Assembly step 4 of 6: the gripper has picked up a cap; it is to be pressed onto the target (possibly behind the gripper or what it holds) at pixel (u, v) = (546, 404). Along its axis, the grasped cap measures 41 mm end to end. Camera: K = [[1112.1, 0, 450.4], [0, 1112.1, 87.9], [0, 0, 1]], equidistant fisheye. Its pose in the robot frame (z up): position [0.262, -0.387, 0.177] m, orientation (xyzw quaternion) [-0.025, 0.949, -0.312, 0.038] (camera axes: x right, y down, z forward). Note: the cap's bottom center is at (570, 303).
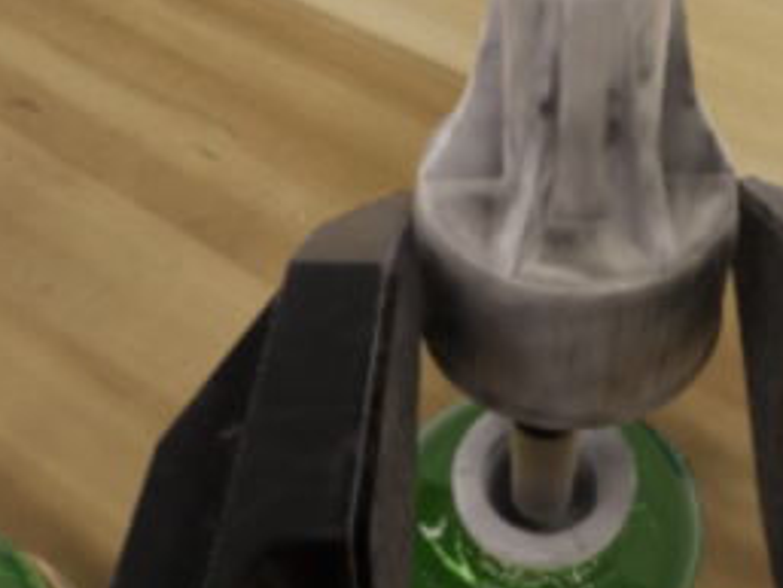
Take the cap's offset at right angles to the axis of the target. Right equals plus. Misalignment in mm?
2 mm

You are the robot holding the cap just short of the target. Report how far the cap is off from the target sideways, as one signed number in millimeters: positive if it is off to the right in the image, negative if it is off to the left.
+2 mm

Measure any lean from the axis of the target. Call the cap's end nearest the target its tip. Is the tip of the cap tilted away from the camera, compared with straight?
No

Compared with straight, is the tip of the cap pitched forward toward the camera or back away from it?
The tip is pitched forward toward the camera.

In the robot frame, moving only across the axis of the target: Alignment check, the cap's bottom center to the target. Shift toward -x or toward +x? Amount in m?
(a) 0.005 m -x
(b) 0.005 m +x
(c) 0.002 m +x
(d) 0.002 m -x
c

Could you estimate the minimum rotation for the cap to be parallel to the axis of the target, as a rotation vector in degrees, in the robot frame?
[-14, 0, 0]

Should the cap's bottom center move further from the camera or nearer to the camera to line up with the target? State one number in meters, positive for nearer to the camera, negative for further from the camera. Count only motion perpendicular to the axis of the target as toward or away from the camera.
0.008

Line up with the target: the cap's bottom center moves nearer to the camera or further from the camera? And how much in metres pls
Nearer, 0.008 m

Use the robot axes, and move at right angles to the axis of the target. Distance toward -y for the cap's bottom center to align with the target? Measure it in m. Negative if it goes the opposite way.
-0.008

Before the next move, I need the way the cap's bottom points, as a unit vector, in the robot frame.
[0.00, 0.24, -0.97]

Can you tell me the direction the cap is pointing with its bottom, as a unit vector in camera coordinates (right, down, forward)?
[0.04, 0.77, 0.64]

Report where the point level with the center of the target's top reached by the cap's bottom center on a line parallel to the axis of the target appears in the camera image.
(567, 331)
